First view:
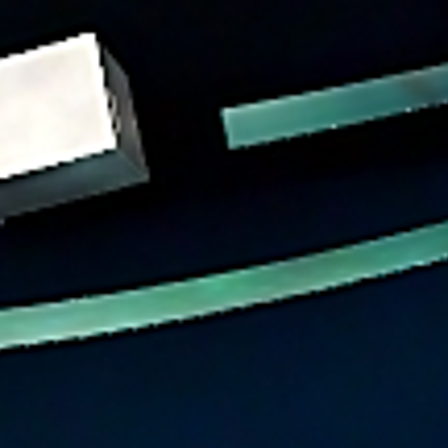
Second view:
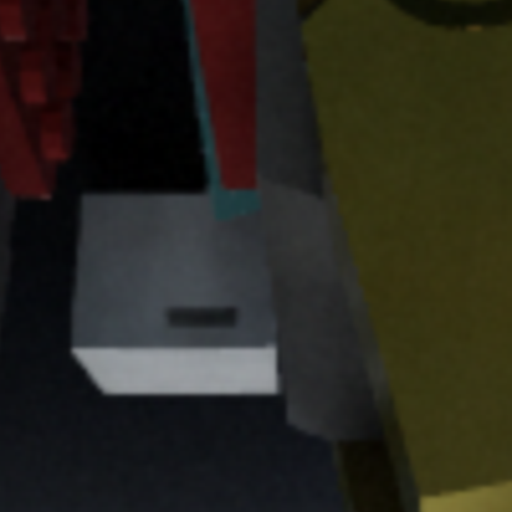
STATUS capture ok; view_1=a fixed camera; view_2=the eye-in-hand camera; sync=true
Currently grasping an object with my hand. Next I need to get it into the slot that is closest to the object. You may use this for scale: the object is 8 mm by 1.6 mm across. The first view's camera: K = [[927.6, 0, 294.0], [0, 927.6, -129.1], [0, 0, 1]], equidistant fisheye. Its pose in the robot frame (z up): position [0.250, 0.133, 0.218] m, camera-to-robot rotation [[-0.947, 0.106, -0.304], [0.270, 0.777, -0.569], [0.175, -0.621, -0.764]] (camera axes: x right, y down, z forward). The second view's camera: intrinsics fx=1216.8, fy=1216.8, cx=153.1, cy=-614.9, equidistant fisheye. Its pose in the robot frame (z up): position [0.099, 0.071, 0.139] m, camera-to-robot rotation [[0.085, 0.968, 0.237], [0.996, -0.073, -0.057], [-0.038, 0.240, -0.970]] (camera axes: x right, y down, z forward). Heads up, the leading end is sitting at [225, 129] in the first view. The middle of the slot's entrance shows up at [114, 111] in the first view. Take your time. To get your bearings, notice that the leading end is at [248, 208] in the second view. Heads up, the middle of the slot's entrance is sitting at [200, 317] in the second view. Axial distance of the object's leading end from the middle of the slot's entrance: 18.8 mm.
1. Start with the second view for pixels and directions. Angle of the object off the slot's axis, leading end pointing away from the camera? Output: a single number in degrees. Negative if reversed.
-21
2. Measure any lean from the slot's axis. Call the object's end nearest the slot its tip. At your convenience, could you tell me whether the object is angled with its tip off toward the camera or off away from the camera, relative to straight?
Toward
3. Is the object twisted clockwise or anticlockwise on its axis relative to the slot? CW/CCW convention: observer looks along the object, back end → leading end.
anticlockwise
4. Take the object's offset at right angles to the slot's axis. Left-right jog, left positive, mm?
7.7 mm
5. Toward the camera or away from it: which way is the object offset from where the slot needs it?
Away
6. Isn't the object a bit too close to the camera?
No
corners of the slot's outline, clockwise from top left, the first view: [108, 88], [112, 93], [120, 134], [116, 130]
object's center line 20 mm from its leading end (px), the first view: [320, 110]
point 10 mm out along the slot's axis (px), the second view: [195, 298]
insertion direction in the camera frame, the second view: [0.09, 0.84, 0.53]
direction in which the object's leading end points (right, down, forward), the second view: [0.11, 0.97, 0.20]
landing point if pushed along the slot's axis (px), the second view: [252, 253]
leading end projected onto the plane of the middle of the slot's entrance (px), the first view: [134, 155]
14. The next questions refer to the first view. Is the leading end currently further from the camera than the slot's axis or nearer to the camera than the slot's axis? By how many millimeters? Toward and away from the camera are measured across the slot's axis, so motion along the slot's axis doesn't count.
5.5 mm further
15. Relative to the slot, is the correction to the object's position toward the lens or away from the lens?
Toward the lens
